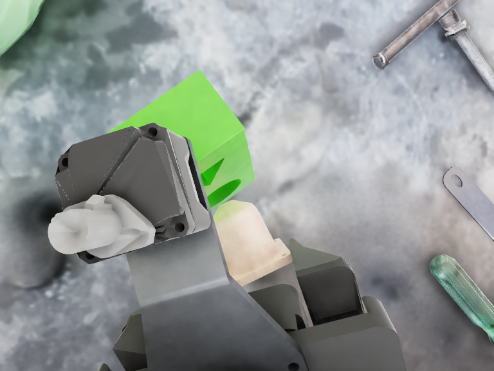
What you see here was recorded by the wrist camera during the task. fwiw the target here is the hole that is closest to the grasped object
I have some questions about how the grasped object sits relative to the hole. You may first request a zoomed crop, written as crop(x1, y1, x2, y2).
crop(130, 130, 300, 300)
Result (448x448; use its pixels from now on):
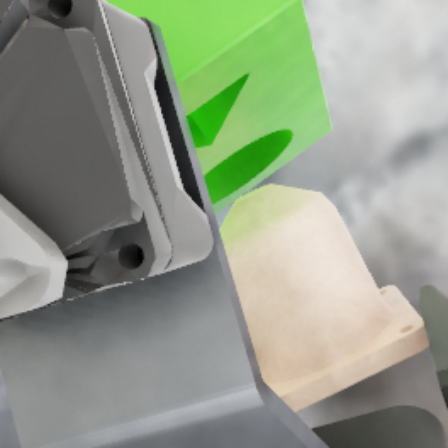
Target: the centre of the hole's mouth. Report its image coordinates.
(236, 172)
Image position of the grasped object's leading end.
(253, 192)
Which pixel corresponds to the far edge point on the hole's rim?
(245, 184)
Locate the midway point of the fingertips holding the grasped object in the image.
(331, 338)
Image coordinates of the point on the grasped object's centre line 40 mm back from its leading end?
(328, 351)
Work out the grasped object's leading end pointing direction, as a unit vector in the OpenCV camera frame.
[-0.42, -0.90, -0.08]
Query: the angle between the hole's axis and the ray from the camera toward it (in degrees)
77 deg
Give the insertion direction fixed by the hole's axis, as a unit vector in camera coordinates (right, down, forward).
[-0.58, -0.79, 0.21]
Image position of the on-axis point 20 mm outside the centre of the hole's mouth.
(285, 241)
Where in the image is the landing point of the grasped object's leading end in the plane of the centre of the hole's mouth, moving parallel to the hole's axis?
(232, 163)
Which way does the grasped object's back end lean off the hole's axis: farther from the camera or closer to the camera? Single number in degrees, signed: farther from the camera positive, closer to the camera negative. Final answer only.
18
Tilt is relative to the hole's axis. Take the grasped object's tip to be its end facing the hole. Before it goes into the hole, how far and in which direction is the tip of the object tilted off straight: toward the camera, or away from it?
18° toward the camera
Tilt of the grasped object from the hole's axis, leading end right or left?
right
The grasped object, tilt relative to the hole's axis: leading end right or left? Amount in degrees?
right, 10 deg
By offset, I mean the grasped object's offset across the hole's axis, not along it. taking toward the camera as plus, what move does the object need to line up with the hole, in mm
-8.9 mm
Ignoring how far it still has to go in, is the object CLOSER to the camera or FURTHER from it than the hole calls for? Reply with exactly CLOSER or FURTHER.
CLOSER
